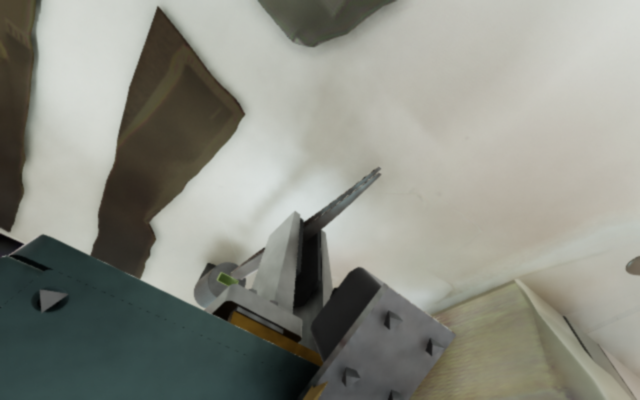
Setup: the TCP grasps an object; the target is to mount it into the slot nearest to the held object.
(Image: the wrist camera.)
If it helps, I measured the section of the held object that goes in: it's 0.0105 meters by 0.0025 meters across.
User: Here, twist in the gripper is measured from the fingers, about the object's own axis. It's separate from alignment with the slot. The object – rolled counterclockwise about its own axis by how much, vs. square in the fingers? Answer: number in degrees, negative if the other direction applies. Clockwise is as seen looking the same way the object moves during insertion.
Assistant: 0

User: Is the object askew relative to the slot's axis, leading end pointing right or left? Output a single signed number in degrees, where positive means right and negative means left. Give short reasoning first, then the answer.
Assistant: Leading end at (233, 277)
50 mm back along its center line: (268, 253)
If it were straight, that would be at (261, 260)
The difference has a component of 7.0 px right
At about 1.47 px/mm, that's 7.0 / 1.47 = 4.8 mm
Its tail end leans asin(4.8 / 50) = 6° that way, so its leading end points left
Final answer: -6

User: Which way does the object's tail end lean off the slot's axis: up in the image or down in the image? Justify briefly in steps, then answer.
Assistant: Leading end at (233, 277)
50 mm back along its center line: (268, 253)
If it were straight, that would be at (261, 260)
The difference has a component of 8.6 px up in the image
At about 1.52 px/mm, that's 8.6 / 1.52 = 5.7 mm
Its tail end leans asin(5.7 / 50) = 7° that way, so its leading end points down in the image
Final answer: Up
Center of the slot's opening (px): (228, 280)
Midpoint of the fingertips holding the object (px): (297, 235)
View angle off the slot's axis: 21 degrees
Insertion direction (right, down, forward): [-0.57, 0.42, 0.70]
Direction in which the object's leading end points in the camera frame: [-0.65, 0.49, 0.59]
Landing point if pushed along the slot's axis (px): (227, 281)
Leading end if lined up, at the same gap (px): (233, 277)
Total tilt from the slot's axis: 9 degrees
